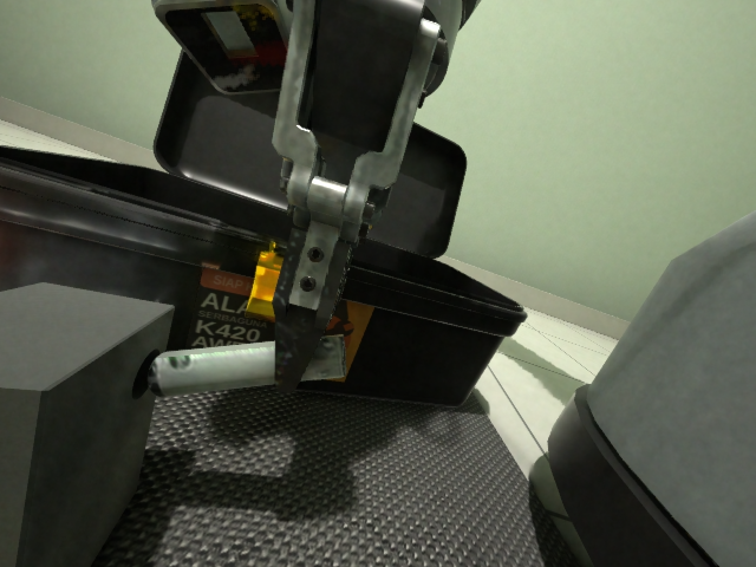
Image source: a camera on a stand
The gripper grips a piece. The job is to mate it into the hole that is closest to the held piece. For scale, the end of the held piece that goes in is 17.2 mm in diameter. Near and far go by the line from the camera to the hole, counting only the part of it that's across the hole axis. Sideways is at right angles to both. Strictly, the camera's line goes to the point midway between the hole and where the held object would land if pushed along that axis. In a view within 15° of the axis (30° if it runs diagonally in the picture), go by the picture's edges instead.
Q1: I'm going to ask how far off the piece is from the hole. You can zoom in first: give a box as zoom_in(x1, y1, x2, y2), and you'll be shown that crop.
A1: zoom_in(100, 260, 300, 460)
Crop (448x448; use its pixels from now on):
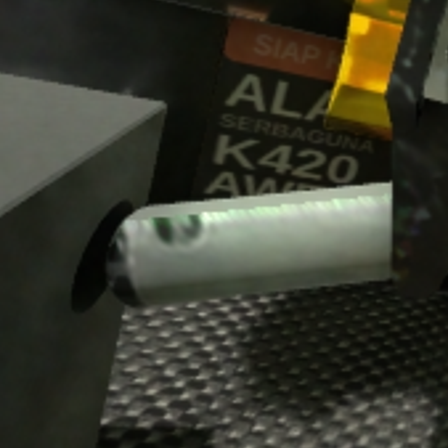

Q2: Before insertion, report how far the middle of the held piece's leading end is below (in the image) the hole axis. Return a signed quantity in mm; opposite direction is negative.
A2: 0

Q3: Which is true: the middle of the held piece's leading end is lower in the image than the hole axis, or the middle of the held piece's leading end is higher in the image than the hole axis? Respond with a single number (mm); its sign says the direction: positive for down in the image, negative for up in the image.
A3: 0

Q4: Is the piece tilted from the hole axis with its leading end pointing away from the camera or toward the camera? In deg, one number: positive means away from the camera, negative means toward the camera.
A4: 21

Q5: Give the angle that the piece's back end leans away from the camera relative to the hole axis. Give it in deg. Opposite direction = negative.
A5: -21

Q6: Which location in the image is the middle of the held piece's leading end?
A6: (141, 256)

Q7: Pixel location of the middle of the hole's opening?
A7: (104, 254)

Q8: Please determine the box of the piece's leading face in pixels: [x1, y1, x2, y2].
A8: [102, 207, 174, 308]

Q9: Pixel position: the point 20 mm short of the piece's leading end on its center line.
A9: (258, 243)

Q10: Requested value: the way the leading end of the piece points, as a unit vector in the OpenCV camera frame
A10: [-0.99, 0.08, -0.09]

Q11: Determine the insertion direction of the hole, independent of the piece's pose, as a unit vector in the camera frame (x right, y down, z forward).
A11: [-0.91, -0.24, -0.34]

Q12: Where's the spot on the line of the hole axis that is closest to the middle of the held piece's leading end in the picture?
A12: (140, 258)
